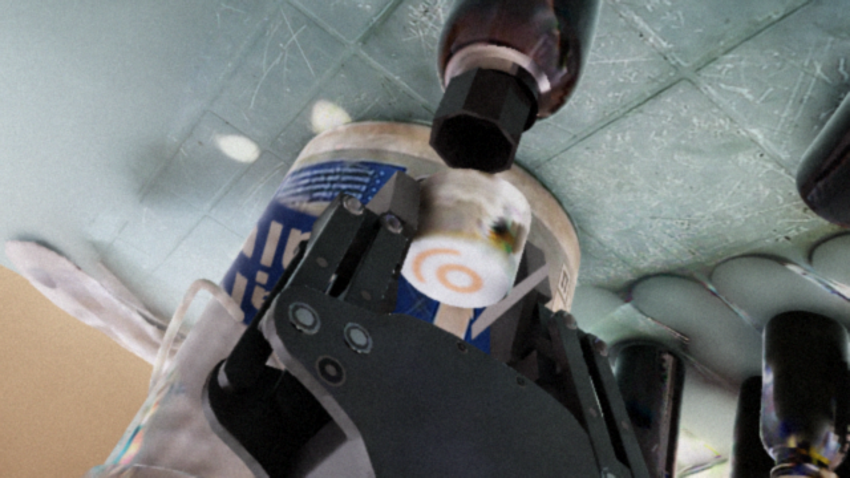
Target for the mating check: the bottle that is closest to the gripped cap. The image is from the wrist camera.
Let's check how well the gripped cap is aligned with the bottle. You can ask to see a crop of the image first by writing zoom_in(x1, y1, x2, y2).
zoom_in(370, 70, 660, 360)
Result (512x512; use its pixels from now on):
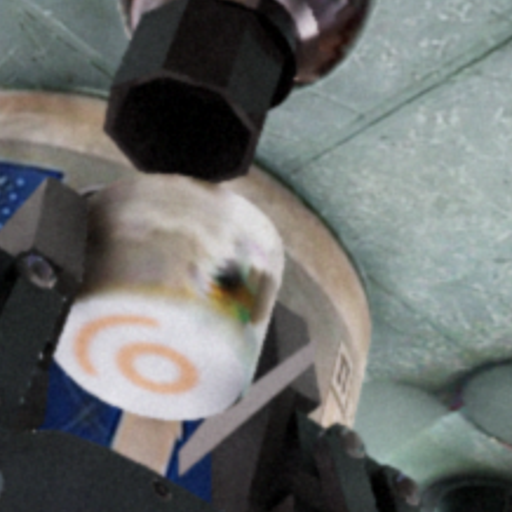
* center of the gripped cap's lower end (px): (179, 247)
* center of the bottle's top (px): (180, 131)
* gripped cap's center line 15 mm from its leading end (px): (155, 327)
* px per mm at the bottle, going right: 6.3
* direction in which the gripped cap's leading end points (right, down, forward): [0.26, -0.78, 0.57]
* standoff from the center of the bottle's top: 23 mm
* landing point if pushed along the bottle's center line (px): (217, 137)
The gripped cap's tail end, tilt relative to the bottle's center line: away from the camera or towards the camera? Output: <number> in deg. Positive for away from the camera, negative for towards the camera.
0
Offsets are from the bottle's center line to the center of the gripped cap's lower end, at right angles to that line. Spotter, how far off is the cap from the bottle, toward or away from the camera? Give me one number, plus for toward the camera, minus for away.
+2 mm
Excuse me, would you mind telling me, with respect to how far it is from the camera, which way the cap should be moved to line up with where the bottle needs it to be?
Farther from the camera
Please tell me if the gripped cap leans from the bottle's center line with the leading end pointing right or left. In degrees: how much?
2° left
